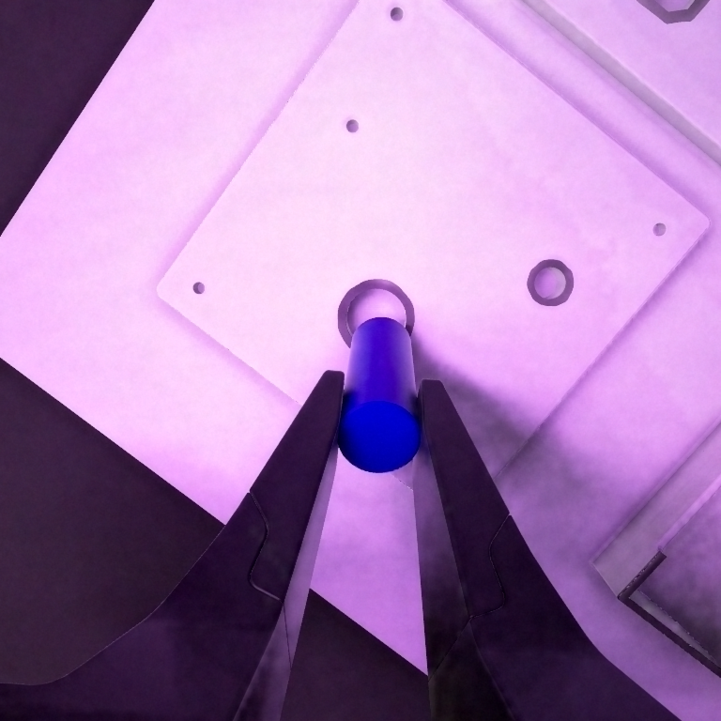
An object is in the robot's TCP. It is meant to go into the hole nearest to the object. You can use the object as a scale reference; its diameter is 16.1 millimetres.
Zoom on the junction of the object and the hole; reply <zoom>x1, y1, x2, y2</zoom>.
<zoom>250, 240, 470, 460</zoom>
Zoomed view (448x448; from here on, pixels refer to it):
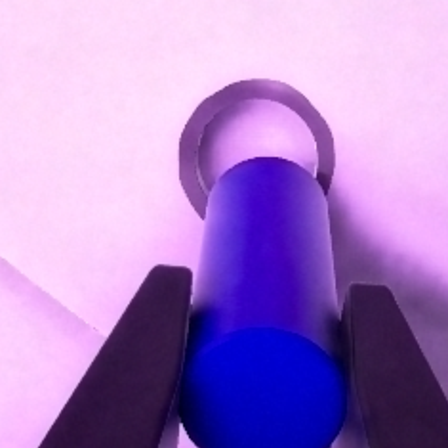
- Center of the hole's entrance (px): (256, 161)
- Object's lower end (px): (267, 212)
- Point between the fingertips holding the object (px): (255, 303)
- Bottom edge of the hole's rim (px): (255, 223)
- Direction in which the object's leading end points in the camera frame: [0.04, -0.39, 0.92]
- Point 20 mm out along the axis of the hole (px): (253, 172)
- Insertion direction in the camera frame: [0.04, -0.14, 0.99]

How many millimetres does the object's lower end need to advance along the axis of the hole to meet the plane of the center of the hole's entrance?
Can't tell exactly when looking along the axis: probably 4 to 21 mm. A side view would settle it.
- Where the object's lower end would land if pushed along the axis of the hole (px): (267, 206)
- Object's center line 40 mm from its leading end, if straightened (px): (264, 257)
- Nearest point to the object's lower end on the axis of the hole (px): (255, 165)

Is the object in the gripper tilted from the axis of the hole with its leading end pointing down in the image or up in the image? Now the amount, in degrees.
Up, 15°

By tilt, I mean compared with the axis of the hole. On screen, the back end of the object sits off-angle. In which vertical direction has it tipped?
Down

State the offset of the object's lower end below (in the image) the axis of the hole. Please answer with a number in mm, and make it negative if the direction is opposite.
+6.3

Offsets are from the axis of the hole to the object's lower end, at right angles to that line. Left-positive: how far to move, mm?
1.6 mm
